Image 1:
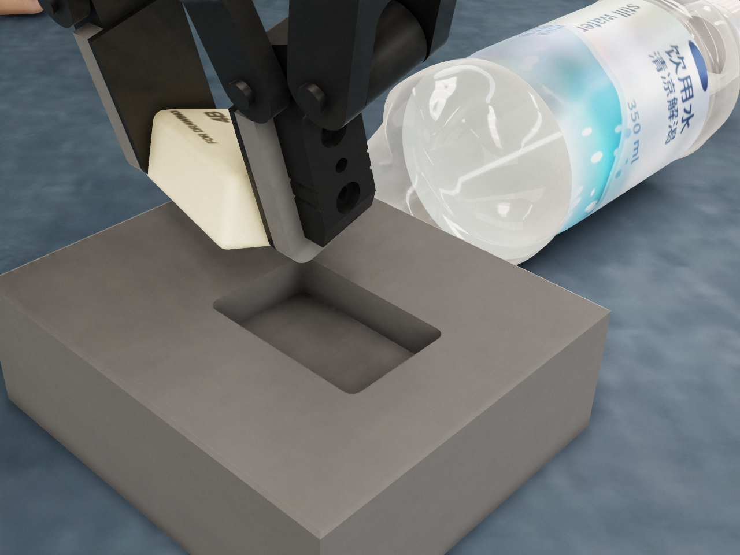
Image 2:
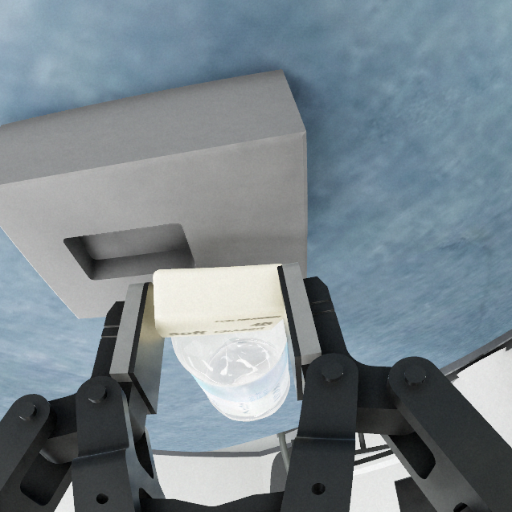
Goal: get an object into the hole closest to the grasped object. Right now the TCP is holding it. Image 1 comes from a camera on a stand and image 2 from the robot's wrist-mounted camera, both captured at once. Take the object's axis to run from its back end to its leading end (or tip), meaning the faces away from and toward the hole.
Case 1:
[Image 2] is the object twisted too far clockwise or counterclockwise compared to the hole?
clockwise

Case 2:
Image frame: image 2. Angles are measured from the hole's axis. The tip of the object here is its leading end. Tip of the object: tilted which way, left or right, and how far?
2° to the left

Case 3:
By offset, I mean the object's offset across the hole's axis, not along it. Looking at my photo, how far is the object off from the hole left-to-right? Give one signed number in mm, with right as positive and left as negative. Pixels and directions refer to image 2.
+28.2 mm

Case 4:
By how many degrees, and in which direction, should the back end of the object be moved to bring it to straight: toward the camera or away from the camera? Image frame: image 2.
12°, toward the camera

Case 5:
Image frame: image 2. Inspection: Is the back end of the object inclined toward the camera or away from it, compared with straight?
The back end is inclined 12° away from the camera.

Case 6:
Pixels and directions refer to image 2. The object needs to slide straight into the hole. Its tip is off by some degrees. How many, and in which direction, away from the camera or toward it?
12 degrees, toward the camera.

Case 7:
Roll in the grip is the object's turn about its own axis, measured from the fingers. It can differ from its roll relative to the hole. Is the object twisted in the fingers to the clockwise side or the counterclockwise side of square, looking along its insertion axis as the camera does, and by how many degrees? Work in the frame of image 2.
the clockwise side, 15 degrees

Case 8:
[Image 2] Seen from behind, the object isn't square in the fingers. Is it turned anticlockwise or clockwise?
clockwise

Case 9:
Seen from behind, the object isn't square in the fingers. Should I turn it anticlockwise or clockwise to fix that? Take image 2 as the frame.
anticlockwise

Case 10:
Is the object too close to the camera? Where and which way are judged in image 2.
Yes.

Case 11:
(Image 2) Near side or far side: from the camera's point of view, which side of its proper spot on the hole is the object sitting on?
Near side
